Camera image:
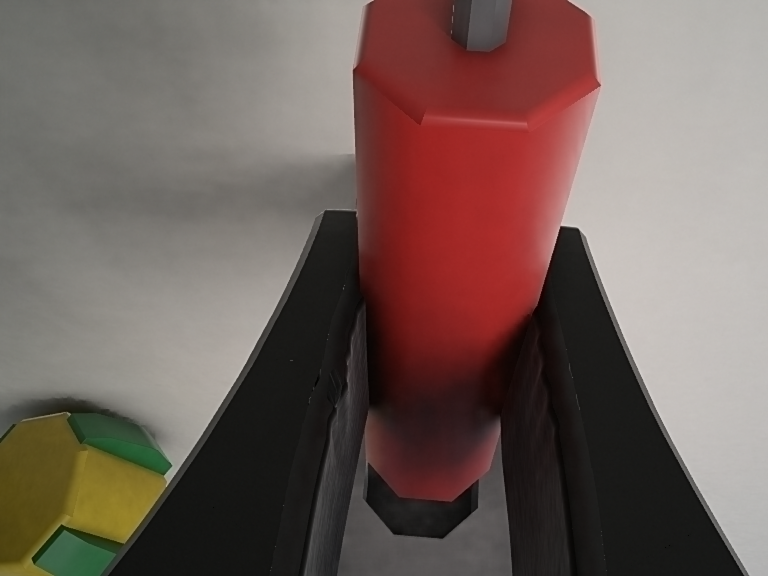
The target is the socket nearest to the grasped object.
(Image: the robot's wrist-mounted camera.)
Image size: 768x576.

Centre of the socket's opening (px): (421,480)
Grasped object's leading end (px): (428,443)
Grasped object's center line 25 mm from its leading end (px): (438,360)
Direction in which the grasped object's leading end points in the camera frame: [0.00, 0.57, 0.82]
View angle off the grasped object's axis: 24°
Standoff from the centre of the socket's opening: 22.9 mm
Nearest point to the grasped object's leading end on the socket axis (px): (428,424)
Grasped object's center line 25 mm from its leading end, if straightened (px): (438,361)

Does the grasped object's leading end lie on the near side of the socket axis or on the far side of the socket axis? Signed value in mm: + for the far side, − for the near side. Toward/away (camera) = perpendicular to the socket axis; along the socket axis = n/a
-3.0

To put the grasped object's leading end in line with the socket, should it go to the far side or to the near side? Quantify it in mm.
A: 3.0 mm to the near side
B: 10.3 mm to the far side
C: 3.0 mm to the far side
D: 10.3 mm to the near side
C

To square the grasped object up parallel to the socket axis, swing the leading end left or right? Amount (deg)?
0°

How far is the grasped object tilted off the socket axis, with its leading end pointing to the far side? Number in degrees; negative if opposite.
0
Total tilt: 0°
